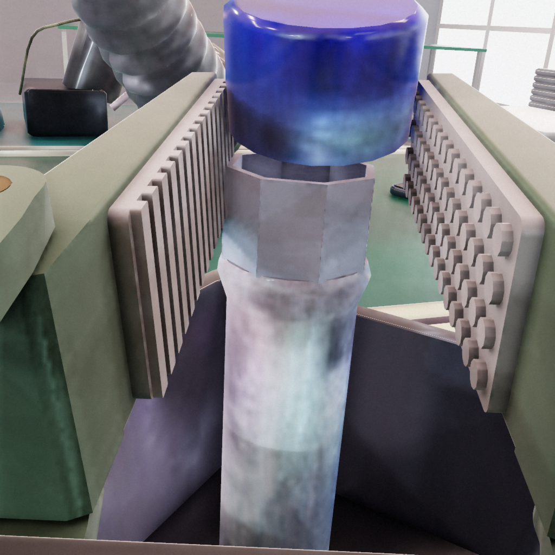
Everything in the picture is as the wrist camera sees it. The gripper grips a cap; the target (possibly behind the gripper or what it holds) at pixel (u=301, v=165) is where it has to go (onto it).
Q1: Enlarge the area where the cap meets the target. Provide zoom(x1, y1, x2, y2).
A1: zoom(190, 0, 480, 290)
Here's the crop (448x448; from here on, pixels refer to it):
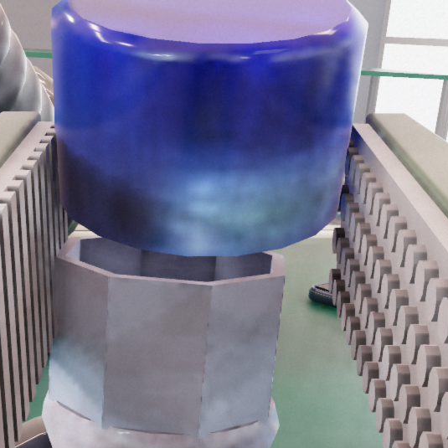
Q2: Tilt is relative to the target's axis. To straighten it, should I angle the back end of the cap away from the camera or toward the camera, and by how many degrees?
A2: Away from the camera, 16 degrees
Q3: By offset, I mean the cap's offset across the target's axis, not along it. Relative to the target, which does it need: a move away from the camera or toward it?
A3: toward
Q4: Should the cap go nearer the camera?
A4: Yes
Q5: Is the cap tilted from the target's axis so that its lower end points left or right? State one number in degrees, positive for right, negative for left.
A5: 1
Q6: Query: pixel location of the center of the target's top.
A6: (171, 255)
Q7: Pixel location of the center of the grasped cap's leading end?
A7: (197, 189)
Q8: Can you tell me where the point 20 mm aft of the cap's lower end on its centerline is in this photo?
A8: (208, 16)
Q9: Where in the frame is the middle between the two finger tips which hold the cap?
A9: (199, 215)
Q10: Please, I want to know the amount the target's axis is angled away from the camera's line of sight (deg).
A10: 78°
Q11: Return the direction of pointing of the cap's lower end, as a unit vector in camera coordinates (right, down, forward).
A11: [-0.02, 0.78, 0.62]
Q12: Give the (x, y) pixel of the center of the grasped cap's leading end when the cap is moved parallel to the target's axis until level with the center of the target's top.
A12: (192, 248)
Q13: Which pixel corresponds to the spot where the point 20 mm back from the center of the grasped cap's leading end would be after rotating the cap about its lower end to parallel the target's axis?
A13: (212, 10)
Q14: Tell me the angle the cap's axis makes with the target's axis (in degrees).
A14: 16°
